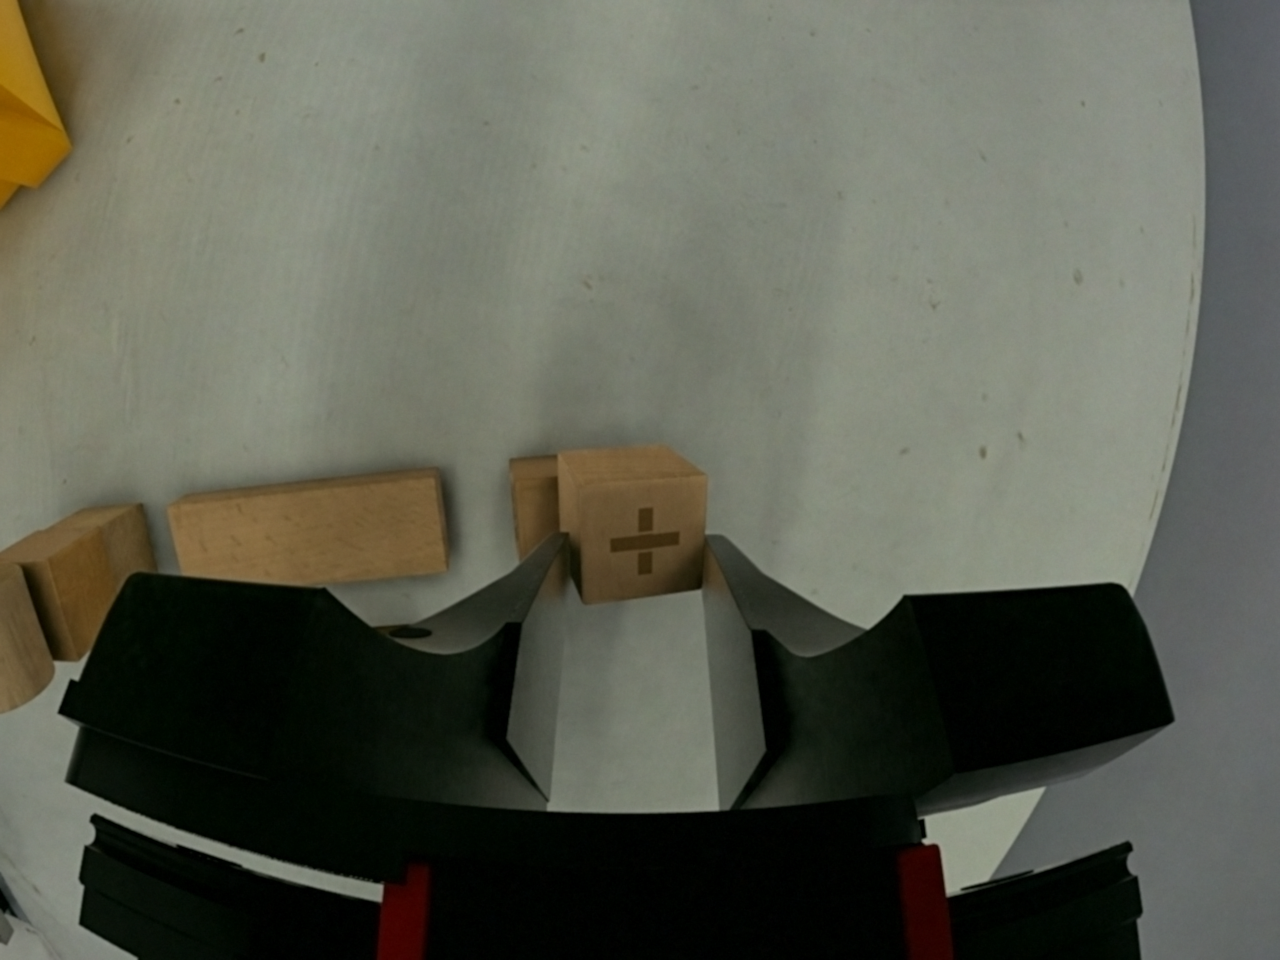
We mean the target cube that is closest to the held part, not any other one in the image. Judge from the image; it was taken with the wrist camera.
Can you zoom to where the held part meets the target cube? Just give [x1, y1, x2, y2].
[420, 300, 780, 660]
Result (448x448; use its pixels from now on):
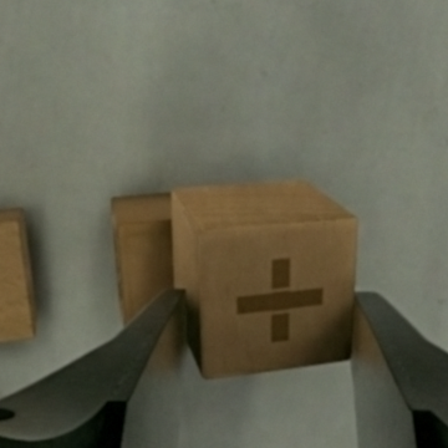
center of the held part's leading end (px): (240, 248)
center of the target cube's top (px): (189, 284)
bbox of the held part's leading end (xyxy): [170, 178, 306, 318]
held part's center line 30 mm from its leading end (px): (280, 300)
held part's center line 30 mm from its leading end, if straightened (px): (275, 293)
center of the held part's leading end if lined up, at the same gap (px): (191, 288)
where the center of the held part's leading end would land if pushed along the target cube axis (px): (237, 245)
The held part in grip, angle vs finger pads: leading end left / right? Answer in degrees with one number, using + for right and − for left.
-17
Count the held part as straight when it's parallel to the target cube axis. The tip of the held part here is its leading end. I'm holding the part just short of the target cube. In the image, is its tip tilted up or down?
Up
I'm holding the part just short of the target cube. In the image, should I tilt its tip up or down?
Down
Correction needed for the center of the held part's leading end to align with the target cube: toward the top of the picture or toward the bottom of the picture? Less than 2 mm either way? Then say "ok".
down
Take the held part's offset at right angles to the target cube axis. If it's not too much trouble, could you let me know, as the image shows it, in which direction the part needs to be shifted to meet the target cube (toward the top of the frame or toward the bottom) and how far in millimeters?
Toward the bottom of the frame, 8 mm
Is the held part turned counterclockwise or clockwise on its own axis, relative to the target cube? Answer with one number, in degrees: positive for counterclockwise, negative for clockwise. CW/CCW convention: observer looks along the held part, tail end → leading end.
-1
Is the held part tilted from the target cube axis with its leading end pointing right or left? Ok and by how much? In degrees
left, 2 degrees
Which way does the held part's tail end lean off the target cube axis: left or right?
right
